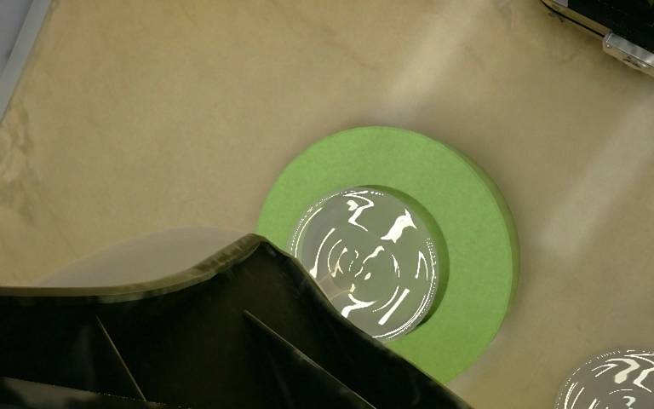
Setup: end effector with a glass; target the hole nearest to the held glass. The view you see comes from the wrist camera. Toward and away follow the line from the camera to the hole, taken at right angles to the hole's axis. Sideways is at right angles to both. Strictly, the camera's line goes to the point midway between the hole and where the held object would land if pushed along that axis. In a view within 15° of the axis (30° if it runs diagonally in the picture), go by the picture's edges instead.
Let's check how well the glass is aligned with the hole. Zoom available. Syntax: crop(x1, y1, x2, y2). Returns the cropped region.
crop(250, 110, 540, 400)
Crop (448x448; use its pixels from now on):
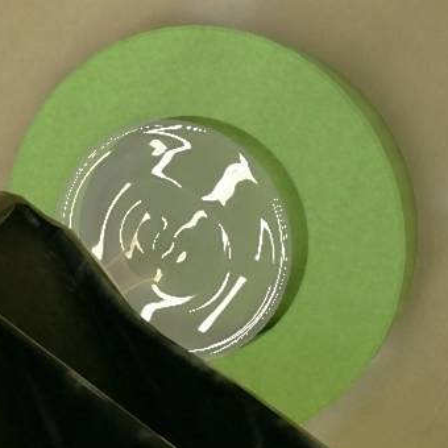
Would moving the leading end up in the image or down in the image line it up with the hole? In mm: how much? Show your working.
Leading end at (170, 241), hole at (188, 236)
Gap along the axis ≈ 16.4 mm
Pushed straight in, it lands at (188, 234)
Its miss has a component of 1.9 px up in the image
Scale that way ≈ 3.28 px/mm
Offset = 1.9 / 3.28 = 0.6 mm
Answer: Down, 0.6 mm
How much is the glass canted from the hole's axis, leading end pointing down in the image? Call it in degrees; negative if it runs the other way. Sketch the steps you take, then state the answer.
Leading end at (170, 241)
30 mm back along its center line: (136, 264)
If it were straight, that would be at (130, 256)
The difference has a component of 9.8 px down in the image
At about 3.81 px/mm, that's 9.8 / 3.81 = 2.6 mm
Its tail end leans asin(2.6 / 30) = 5° that way, so its leading end points up in the image
Answer: -5
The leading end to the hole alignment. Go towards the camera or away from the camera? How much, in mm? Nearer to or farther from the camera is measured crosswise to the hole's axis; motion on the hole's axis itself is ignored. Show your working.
Leading end at (170, 241), hole at (188, 236)
Gap along the axis ≈ 16.4 mm
Pushed straight in, it lands at (188, 234)
Its miss has a component of 1.0 px towards the camera
Scale that way ≈ 3.05 px/mm
Offset = 1.0 / 3.05 = 0.3 mm
Answer: Away, 0.3 mm
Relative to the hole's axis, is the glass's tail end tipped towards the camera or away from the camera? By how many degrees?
Towards, 1°
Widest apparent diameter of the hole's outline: 243 px
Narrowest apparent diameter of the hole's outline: 225 px
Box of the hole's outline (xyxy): [79, 115, 308, 356]
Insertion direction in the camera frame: [0.39, -0.04, 0.92]
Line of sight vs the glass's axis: 21°
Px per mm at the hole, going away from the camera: 3.0
